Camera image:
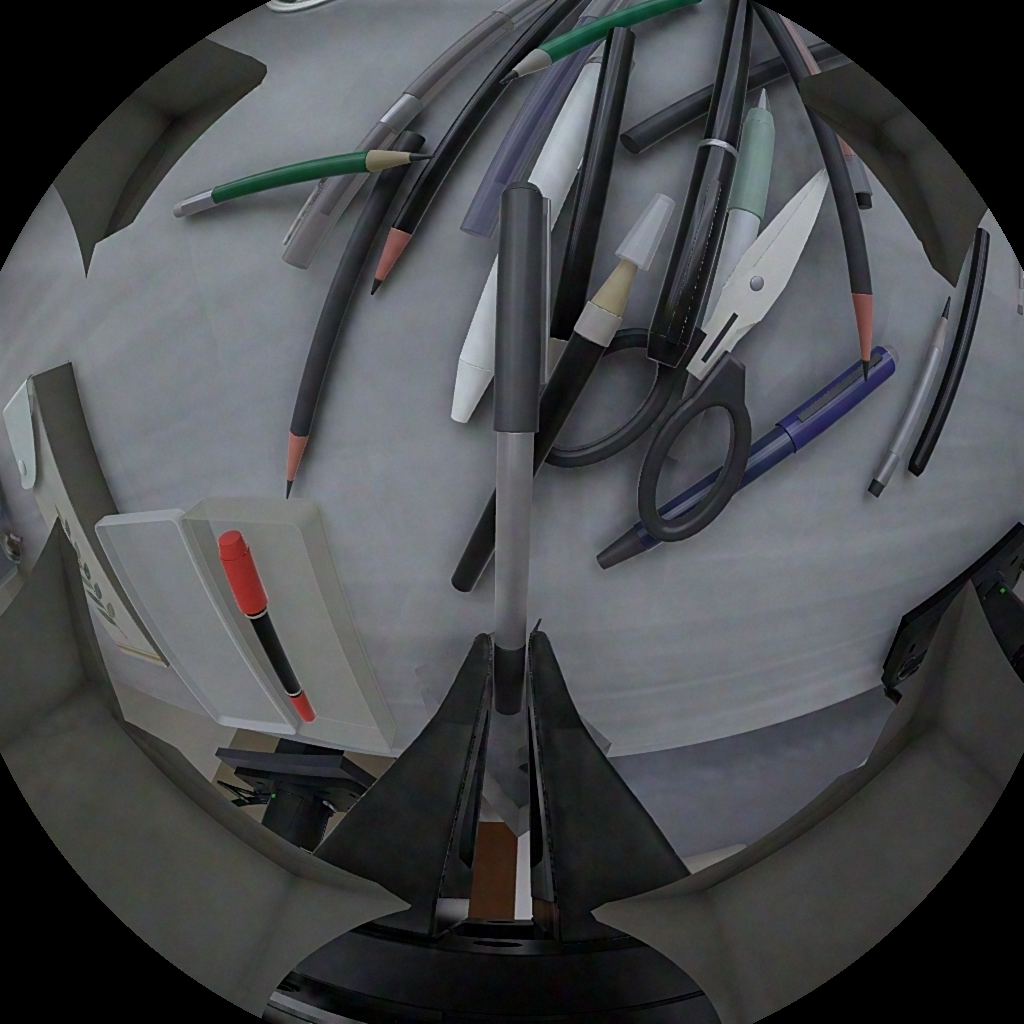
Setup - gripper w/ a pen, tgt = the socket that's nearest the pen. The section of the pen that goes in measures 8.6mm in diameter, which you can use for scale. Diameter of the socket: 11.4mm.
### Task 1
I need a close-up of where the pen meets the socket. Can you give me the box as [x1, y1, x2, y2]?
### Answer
[420, 630, 610, 820]
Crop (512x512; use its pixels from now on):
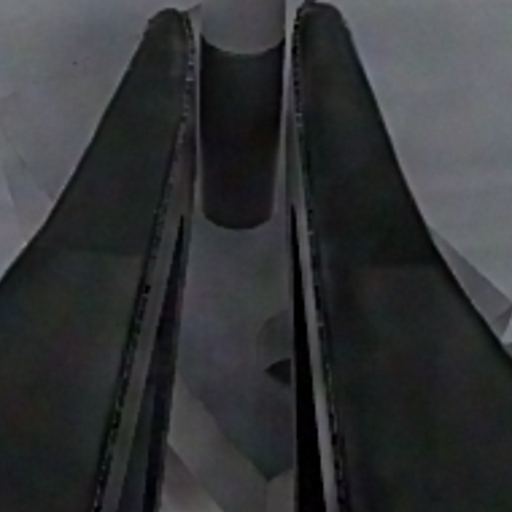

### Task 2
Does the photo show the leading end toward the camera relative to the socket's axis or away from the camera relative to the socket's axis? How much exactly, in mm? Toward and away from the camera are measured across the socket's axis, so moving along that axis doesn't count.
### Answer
7.9 mm away

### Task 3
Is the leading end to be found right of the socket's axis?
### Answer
no

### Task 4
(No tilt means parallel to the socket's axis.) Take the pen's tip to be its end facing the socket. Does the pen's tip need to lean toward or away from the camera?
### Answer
It needs to lean away from the camera.

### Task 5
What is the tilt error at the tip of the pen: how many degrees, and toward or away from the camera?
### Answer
14.8° toward the camera

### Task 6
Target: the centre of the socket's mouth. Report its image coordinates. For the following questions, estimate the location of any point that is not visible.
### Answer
[302, 346]

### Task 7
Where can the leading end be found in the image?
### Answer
[238, 205]

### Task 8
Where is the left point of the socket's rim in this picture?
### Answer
[254, 345]

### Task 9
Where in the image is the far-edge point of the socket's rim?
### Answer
[302, 307]

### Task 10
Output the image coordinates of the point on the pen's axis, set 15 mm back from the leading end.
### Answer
[241, 100]

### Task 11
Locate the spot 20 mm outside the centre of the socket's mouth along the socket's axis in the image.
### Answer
[309, 271]

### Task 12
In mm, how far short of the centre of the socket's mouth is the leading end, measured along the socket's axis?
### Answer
20.7 mm

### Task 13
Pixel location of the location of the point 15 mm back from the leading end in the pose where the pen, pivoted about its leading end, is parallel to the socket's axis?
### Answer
[237, 127]

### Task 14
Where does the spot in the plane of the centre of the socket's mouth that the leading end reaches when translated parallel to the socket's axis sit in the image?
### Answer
[239, 290]

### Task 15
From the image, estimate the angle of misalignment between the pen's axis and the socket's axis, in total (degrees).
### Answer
14.8
